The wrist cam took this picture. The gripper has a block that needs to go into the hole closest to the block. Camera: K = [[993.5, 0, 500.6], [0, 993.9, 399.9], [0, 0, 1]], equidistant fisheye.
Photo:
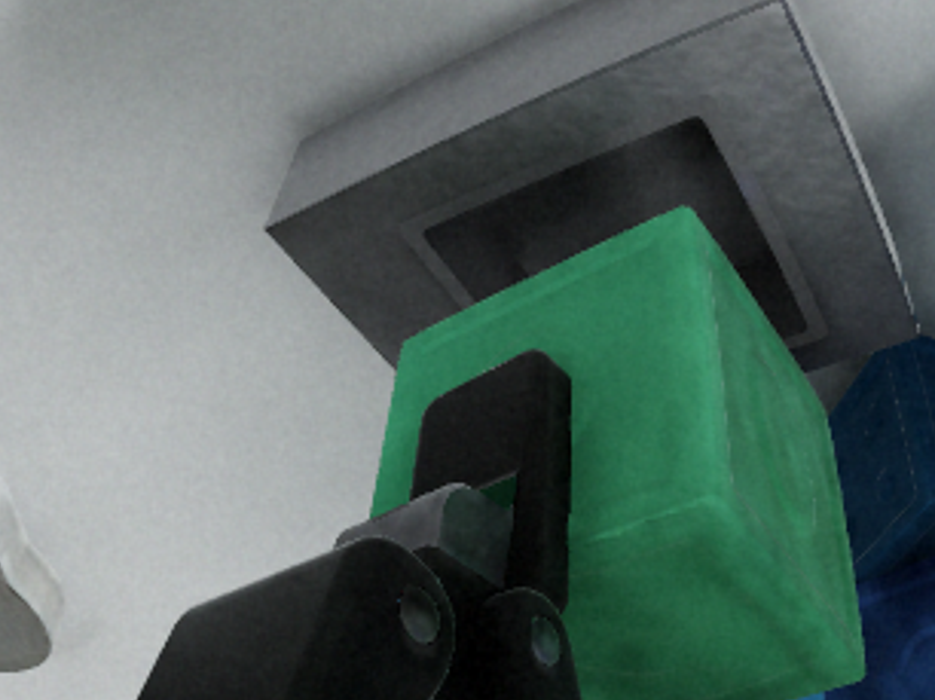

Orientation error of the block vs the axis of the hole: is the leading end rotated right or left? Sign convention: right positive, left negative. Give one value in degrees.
-1

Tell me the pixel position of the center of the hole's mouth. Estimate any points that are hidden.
(623, 281)

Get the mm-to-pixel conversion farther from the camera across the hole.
3.9

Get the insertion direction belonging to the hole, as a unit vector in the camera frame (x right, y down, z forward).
[0.09, -0.75, 0.66]

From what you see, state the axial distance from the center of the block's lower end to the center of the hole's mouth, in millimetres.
27.6

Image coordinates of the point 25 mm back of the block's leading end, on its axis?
(625, 492)

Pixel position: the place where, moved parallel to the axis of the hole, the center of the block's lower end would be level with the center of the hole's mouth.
(622, 266)

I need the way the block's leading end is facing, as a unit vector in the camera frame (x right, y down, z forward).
[0.06, -0.74, 0.66]

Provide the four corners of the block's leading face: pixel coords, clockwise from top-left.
(398, 337), (688, 196), (827, 406), (571, 501)

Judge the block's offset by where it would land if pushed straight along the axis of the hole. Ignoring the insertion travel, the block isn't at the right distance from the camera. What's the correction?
Move it farther from the camera.

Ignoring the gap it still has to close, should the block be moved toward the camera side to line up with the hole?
No

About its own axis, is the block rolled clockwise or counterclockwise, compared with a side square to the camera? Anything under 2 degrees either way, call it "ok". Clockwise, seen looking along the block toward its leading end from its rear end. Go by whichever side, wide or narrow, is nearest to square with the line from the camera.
counterclockwise

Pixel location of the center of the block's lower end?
(622, 373)

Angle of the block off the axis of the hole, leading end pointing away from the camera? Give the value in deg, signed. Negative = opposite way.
0

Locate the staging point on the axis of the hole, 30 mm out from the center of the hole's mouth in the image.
(622, 399)

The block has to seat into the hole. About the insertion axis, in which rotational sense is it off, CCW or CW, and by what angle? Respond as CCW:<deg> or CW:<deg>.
CCW:4

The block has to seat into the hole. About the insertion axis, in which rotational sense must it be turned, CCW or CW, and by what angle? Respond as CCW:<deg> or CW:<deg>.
CW:4
